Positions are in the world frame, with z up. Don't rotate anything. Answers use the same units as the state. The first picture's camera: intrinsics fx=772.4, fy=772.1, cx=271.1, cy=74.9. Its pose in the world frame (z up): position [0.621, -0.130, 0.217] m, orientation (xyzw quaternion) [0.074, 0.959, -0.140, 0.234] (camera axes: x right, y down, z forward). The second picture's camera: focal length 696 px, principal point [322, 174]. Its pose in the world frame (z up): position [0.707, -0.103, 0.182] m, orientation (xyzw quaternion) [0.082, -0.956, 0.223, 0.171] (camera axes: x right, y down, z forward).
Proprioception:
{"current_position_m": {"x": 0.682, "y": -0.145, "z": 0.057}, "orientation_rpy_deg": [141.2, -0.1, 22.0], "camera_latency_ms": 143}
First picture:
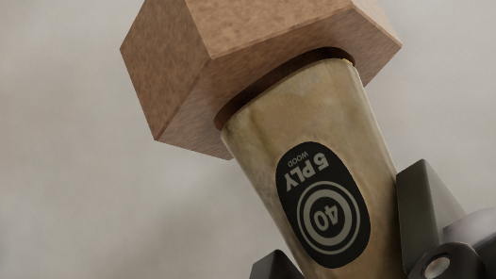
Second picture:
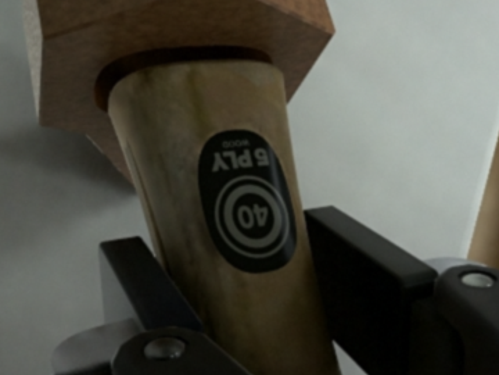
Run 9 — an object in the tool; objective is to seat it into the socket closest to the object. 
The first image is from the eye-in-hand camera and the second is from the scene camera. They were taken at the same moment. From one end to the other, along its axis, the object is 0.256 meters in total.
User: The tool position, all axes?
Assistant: {"x": 0.682, "y": -0.145, "z": 0.057}
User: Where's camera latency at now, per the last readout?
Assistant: 143 ms
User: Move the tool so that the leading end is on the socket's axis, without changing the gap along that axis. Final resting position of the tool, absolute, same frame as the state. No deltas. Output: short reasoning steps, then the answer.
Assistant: Now at {"x": 0.682, "y": -0.145, "z": 0.057}
Move by {"x": 0.001, "y": 0.000, "z": -0.003}
x: 0.682 + 0.001 = 0.683
y: -0.145 + 0.000 = -0.145
z: 0.057 - 0.003 = 0.054
Answer: {"x": 0.683, "y": -0.145, "z": 0.054}
